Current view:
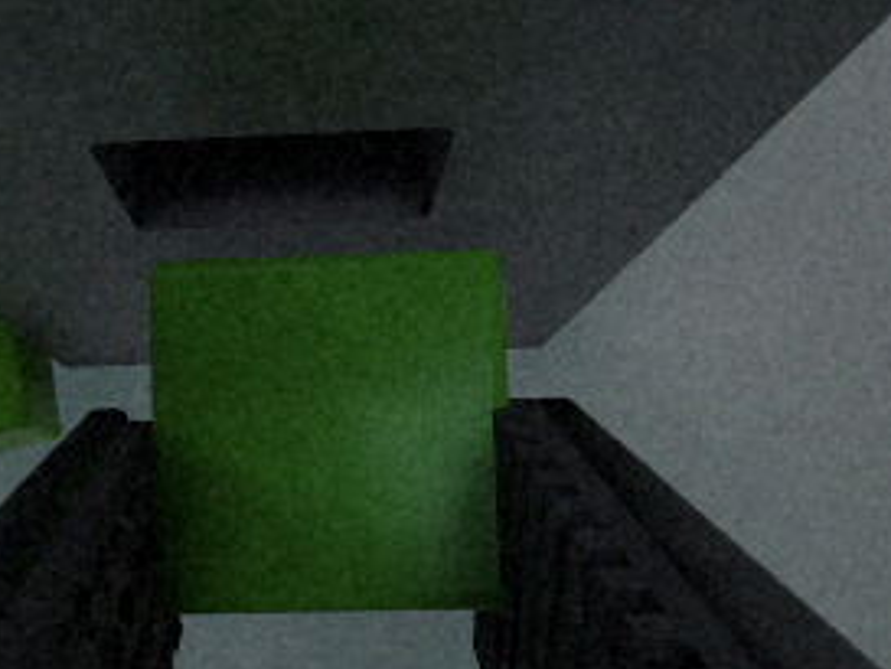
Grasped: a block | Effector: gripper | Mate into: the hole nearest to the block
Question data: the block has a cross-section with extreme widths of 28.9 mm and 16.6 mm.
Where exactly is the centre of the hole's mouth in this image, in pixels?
(277, 185)
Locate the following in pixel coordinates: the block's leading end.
(326, 275)
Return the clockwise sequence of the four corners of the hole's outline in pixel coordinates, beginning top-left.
(86, 143), (456, 126), (428, 218), (137, 231)
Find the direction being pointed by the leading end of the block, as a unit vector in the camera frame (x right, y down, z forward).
[-0.02, -1.00, 0.07]
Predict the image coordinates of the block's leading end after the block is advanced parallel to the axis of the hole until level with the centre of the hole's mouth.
(323, 191)
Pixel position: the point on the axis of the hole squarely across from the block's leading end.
(280, 271)
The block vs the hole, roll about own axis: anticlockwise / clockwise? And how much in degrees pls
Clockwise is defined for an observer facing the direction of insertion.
Anticlockwise, 2 degrees
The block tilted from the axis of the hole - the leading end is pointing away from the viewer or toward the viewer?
Toward
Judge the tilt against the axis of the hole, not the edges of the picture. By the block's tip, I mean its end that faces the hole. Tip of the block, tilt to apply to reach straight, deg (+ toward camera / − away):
-6°
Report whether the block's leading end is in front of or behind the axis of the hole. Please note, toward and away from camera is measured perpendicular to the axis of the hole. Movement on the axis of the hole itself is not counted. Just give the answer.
Behind
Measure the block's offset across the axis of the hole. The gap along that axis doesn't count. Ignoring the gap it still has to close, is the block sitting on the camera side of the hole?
No
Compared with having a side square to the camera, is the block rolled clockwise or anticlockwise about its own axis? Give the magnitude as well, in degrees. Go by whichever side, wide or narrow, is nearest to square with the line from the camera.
Anticlockwise, 1 degree
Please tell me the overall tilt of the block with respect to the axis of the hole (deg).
6 degrees
